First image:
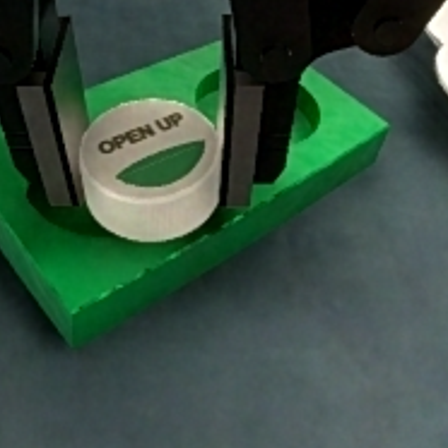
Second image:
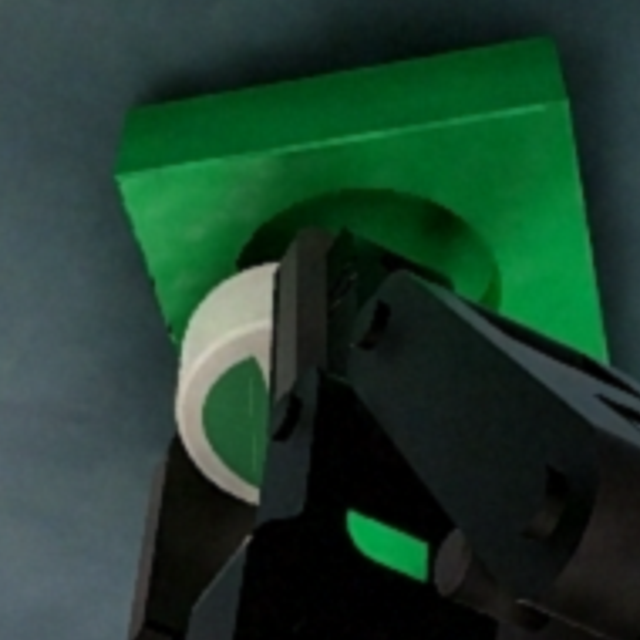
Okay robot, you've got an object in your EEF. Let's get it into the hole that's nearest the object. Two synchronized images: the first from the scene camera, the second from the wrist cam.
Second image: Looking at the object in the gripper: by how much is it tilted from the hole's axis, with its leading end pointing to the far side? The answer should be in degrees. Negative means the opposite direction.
9
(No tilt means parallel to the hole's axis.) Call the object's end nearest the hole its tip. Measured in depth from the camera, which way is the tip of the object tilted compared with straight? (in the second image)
Away from the camera
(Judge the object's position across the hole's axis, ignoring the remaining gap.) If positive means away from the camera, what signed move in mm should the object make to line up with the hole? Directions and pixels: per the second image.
-9.3 mm
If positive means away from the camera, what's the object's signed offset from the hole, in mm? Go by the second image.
+9.3 mm
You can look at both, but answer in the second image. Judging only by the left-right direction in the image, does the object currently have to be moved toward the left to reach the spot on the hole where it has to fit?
No
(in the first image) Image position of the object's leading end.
(152,186)
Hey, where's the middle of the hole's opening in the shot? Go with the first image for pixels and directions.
(99,176)
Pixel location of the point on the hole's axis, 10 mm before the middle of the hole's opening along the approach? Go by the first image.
(101,146)
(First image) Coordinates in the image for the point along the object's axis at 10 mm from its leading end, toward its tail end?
(150,157)
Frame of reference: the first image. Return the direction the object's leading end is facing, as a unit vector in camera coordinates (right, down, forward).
[0.01, 0.70, 0.71]
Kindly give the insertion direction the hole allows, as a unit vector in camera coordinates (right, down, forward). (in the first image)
[-0.13, 0.75, 0.65]
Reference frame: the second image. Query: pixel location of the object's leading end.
(295,358)
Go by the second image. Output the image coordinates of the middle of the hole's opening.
(366,295)
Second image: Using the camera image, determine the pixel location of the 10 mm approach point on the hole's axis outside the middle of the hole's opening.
(367,346)
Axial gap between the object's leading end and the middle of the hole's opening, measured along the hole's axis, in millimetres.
2.8 mm
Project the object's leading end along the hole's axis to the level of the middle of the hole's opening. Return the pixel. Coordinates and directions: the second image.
(296,344)
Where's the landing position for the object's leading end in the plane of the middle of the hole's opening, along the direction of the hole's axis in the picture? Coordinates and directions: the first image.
(151,194)
